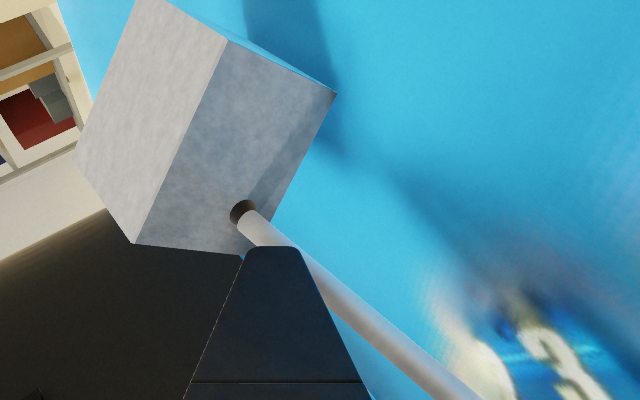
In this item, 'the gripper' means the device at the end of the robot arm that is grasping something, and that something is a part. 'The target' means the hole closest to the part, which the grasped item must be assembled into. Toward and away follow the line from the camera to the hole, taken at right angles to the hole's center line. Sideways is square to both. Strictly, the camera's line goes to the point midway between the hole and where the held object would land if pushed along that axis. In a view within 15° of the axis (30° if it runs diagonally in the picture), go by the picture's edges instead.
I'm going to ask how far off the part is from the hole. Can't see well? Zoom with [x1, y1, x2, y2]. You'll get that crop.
[210, 150, 370, 310]
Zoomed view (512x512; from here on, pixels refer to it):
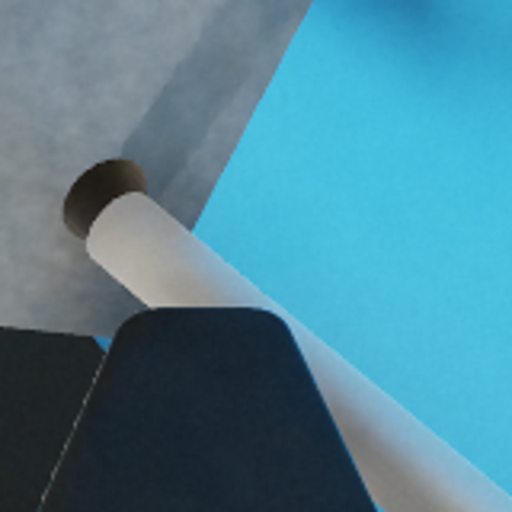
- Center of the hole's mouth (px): (105, 199)
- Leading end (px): (115, 223)
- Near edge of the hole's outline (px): (80, 174)
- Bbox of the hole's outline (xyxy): [62, 158, 146, 240]
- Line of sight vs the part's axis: 60 degrees
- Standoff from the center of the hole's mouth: 1 mm
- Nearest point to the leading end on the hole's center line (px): (110, 205)
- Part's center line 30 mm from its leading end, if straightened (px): (359, 468)
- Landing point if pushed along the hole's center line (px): (109, 217)
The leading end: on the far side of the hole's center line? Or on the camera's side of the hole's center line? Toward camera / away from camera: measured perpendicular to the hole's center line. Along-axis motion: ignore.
Far side
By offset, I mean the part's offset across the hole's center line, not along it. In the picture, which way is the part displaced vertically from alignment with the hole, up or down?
Down
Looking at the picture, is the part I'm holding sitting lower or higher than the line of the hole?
lower
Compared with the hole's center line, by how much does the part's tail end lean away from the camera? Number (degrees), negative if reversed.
13
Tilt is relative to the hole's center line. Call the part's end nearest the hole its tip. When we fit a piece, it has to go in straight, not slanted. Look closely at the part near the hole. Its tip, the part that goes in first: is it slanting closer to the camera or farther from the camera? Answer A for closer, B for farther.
A
